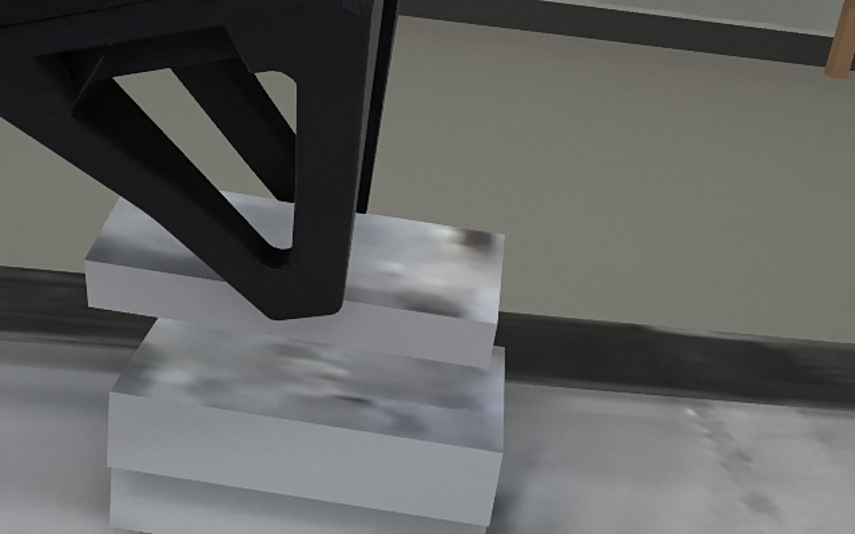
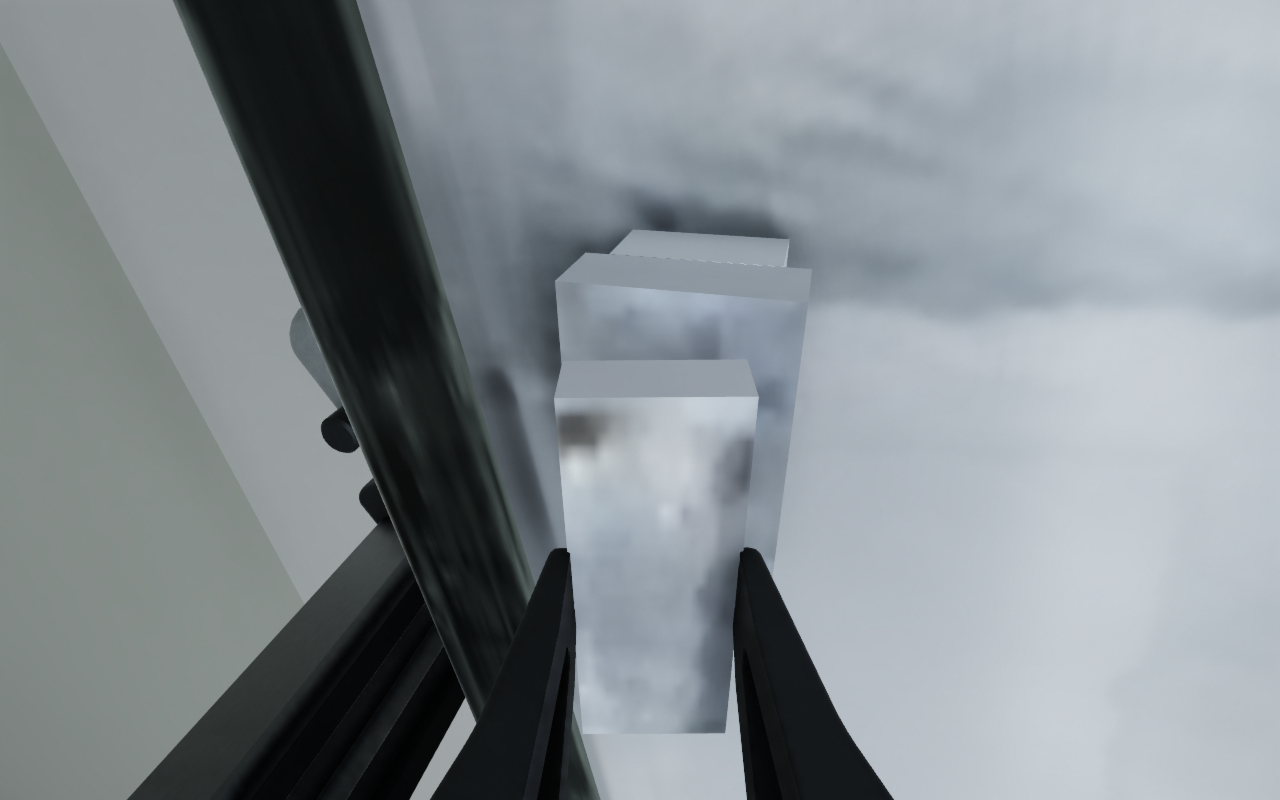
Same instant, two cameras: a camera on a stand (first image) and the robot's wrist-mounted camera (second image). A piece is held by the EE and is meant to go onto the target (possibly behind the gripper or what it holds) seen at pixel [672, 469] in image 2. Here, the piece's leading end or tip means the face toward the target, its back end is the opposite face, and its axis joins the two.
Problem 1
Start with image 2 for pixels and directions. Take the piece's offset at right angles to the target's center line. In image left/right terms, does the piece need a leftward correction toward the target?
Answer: Yes

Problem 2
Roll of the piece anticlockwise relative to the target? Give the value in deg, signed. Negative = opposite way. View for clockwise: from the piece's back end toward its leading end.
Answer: -0.1

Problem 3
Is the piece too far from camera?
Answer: Yes

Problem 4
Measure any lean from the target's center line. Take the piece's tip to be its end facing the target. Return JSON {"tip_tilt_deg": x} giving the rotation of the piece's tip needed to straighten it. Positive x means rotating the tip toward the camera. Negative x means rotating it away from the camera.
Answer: {"tip_tilt_deg": 3.7}
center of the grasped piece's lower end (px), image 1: [301, 291]
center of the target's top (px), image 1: [323, 367]
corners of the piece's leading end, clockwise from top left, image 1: [133, 221], [496, 277], [488, 369], [88, 306]
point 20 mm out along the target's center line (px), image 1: [333, 281]
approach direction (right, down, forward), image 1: [-0.14, 0.91, 0.39]
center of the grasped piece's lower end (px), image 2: [653, 548]
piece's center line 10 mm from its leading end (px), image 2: [654, 588]
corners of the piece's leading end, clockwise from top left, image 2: [562, 360], [747, 359], [719, 683], [586, 683]
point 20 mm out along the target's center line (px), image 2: [648, 534]
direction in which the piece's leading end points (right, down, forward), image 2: [0.00, -0.51, 0.86]
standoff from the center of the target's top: 16.9 mm
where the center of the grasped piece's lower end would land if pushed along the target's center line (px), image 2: [672, 493]
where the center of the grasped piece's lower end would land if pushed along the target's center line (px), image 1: [294, 363]
